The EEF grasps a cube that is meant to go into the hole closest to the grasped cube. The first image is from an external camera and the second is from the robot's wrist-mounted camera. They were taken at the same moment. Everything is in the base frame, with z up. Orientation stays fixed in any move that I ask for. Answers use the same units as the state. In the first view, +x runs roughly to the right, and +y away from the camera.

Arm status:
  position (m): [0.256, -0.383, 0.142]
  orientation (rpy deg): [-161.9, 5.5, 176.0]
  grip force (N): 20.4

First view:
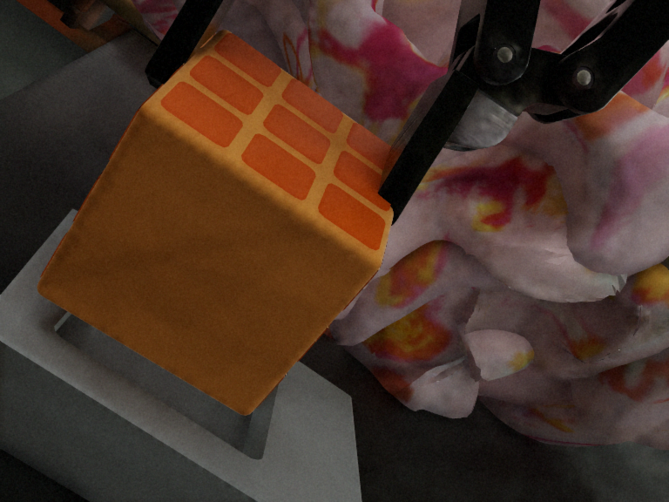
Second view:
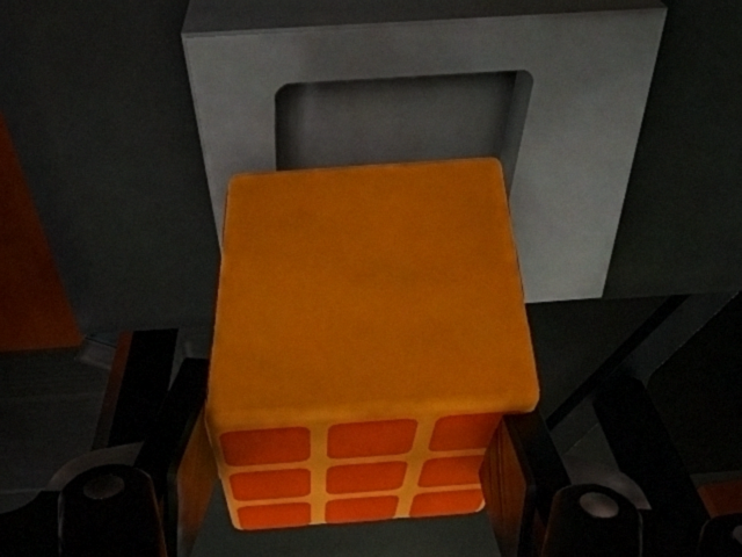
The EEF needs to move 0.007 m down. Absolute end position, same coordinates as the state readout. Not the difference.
[0.256, -0.383, 0.135]
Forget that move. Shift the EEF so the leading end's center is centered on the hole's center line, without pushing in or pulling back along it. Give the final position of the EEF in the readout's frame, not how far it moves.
[0.266, -0.377, 0.142]
